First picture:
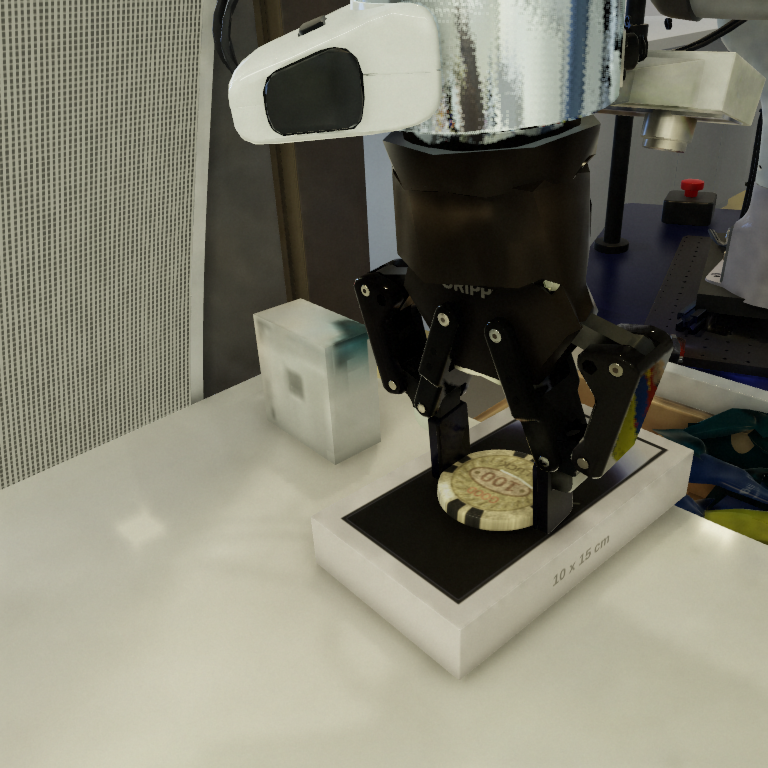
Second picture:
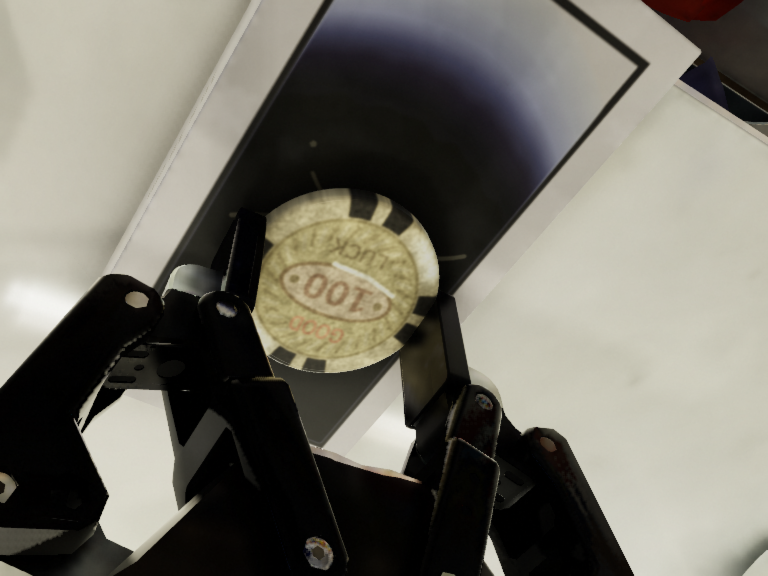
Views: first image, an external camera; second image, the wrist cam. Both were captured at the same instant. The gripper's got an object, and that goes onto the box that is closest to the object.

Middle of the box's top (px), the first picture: (511, 481)
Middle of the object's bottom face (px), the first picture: (498, 493)
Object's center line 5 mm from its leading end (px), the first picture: (498, 485)
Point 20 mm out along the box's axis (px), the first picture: (512, 447)
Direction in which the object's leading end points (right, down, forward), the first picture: [0.04, 0.88, 0.46]
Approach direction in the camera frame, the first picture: [0.05, 0.88, 0.48]
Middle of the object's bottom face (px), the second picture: (334, 280)
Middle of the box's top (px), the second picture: (349, 227)
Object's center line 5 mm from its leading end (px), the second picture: (335, 290)
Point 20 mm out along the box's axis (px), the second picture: (353, 266)
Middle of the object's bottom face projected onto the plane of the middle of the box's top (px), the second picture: (334, 273)
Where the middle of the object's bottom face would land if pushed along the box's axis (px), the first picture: (498, 498)

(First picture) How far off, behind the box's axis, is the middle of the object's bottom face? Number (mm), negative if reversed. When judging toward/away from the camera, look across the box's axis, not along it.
-15

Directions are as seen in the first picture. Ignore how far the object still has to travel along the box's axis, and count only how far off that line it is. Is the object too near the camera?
Yes
